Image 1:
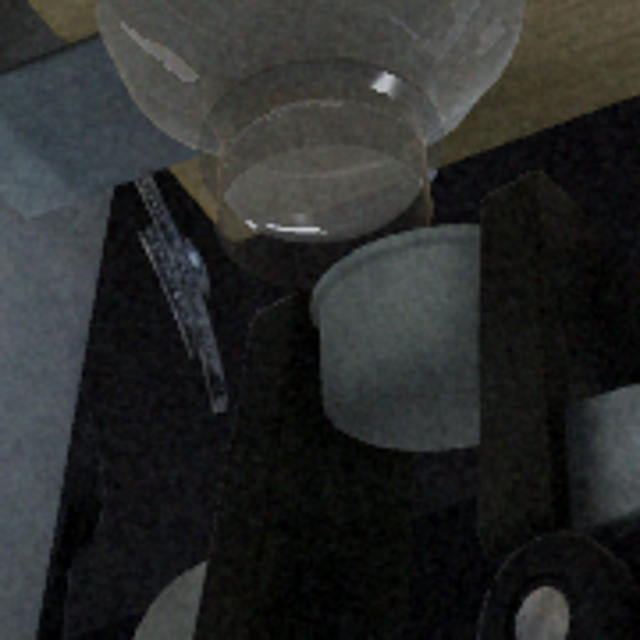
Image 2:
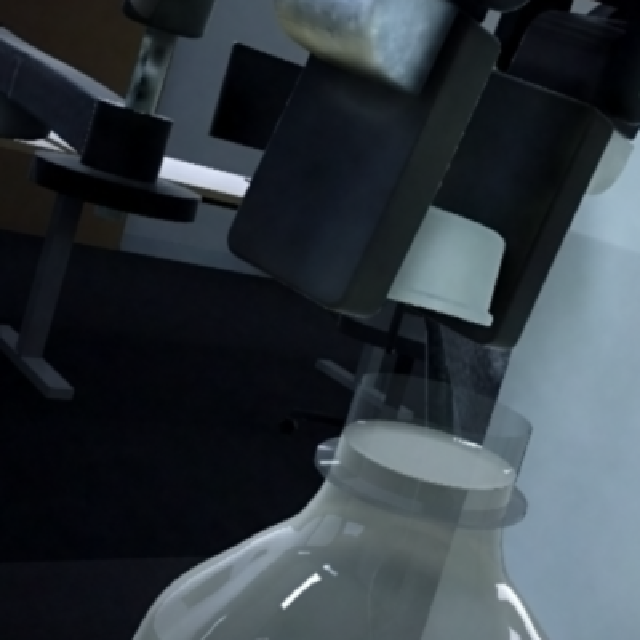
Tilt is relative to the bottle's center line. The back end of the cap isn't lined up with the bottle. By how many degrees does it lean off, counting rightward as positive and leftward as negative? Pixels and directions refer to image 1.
-2°
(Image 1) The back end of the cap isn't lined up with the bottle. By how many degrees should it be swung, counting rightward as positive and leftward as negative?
+2°
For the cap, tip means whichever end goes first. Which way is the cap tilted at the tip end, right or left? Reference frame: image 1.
Right
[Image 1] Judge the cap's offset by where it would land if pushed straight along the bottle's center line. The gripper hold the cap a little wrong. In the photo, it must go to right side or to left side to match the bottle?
Left side
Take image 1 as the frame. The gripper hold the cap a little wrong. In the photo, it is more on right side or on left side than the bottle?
Right side
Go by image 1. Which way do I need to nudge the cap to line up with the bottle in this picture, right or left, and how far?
Left, 12.4 mm
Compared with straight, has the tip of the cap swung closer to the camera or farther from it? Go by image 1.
closer
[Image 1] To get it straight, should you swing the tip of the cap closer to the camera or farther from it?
farther
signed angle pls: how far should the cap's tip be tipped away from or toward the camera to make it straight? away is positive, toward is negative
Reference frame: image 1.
+9°
